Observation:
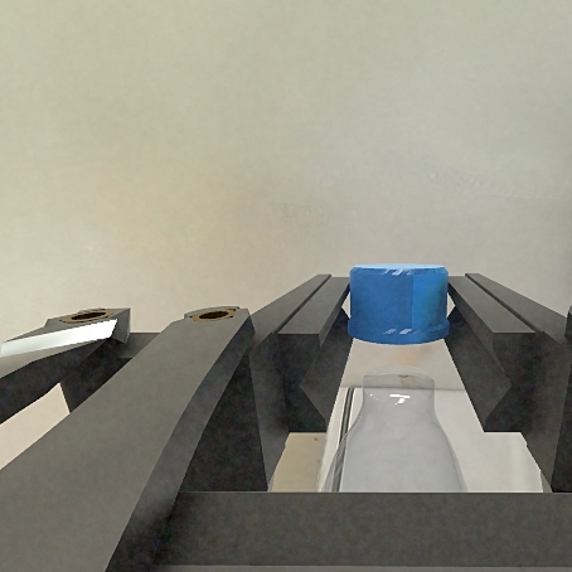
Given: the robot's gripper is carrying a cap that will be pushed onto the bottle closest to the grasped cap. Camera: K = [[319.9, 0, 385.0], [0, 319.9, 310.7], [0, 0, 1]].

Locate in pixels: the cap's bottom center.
(398, 330)
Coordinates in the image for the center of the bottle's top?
(398, 381)
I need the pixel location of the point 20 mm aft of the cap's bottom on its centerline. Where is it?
(398, 268)
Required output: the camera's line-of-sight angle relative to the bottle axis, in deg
59 degrees
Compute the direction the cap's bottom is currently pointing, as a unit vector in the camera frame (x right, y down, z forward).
[0.00, 0.98, 0.20]
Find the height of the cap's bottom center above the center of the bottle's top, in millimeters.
20.9 mm
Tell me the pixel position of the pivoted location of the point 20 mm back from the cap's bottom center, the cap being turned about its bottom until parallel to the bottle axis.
(399, 269)
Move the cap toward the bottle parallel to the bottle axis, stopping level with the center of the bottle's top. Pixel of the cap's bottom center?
(397, 385)
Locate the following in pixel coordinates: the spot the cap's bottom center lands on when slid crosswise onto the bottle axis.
(399, 326)
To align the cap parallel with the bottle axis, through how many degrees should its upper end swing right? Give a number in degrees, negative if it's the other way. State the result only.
1
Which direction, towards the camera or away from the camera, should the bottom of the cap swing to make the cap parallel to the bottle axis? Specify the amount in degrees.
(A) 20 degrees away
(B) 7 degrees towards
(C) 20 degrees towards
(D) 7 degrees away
D
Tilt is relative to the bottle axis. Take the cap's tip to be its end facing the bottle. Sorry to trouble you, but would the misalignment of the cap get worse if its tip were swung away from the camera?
No
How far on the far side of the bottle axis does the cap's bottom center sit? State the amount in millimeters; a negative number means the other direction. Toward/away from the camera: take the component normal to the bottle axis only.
-3.0
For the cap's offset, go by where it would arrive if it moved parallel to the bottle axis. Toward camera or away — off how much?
3.0 mm toward the camera.
